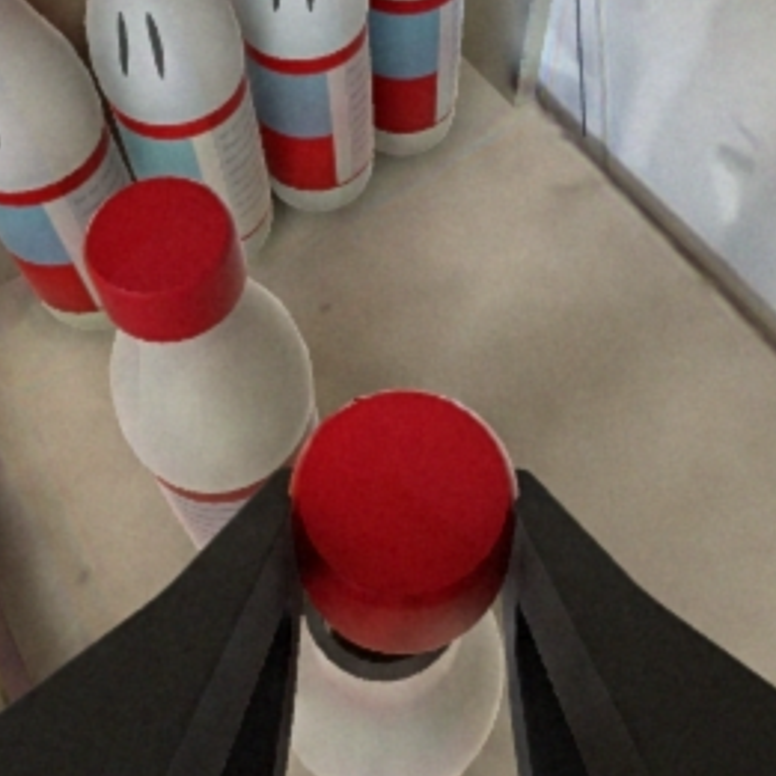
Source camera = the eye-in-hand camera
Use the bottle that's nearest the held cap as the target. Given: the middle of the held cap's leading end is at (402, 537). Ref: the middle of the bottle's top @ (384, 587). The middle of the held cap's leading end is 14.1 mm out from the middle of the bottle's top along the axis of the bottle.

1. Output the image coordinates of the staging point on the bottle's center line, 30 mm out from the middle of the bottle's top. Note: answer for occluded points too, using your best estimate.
(381, 518)

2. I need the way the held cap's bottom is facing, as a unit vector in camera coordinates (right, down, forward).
[-0.01, 0.69, 0.73]

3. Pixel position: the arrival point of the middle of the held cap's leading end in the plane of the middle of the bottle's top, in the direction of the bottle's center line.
(402, 567)

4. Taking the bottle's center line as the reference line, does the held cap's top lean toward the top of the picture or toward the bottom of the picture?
up

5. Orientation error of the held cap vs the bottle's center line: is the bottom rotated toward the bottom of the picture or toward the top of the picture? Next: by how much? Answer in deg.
6 degrees down

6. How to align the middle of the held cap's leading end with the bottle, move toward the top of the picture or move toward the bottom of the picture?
down

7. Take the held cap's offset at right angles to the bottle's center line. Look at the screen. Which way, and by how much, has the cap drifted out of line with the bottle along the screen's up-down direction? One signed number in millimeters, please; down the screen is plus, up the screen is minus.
-2.4 mm
